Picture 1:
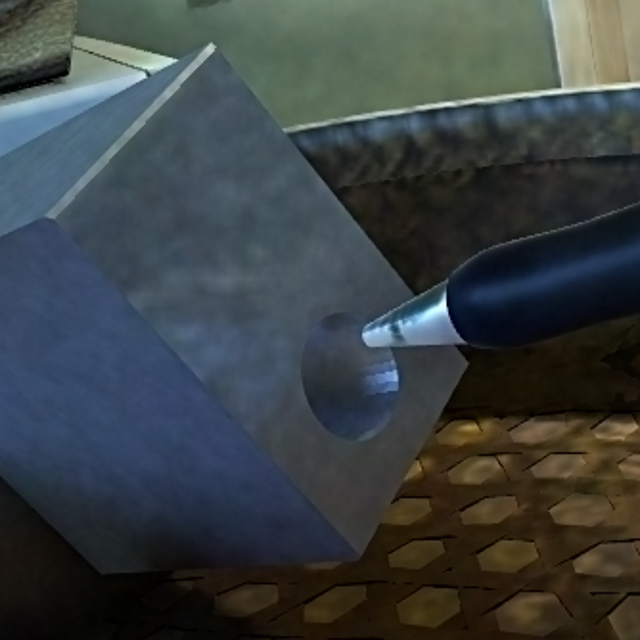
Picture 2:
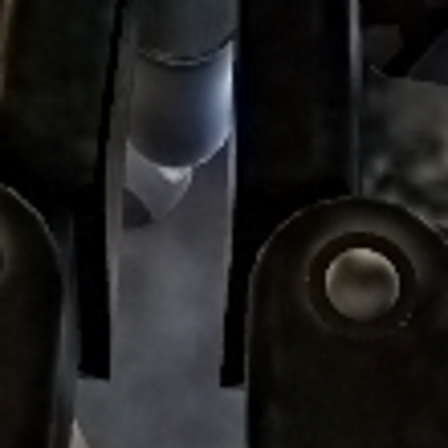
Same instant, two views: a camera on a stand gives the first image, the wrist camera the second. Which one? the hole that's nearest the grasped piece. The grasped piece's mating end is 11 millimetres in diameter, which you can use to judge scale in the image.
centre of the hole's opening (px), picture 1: [351, 375]
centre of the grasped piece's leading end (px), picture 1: [370, 336]
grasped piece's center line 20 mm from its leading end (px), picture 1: [511, 296]
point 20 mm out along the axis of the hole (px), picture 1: [471, 351]
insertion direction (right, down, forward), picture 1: [-0.69, 0.22, 0.69]
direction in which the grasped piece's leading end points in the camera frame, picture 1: [-0.75, 0.26, 0.61]
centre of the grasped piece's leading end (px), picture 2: [173, 168]
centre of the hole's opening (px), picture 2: [119, 153]
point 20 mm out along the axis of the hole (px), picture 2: [139, 86]
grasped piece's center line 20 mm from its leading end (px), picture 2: [176, 105]
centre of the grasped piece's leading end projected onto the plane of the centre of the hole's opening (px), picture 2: [162, 199]
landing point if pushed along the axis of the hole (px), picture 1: [313, 349]
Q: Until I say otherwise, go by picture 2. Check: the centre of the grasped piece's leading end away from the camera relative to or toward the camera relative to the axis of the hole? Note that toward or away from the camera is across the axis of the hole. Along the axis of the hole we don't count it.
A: toward
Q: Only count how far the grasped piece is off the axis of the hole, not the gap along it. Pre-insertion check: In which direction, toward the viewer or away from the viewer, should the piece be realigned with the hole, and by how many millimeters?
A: Away from the viewer, 3.0 mm
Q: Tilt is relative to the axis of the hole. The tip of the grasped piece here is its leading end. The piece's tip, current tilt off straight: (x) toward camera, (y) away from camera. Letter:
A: y
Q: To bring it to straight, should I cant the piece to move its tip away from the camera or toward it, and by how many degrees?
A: Tip toward the camera, 3°
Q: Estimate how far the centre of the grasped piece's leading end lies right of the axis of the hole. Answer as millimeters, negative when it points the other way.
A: +5.8
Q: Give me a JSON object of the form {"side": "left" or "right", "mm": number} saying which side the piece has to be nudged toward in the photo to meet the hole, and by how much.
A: {"side": "left", "mm": 5.8}
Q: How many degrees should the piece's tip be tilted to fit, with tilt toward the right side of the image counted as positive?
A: -5°
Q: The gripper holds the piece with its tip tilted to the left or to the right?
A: The tip is tilted to the right.
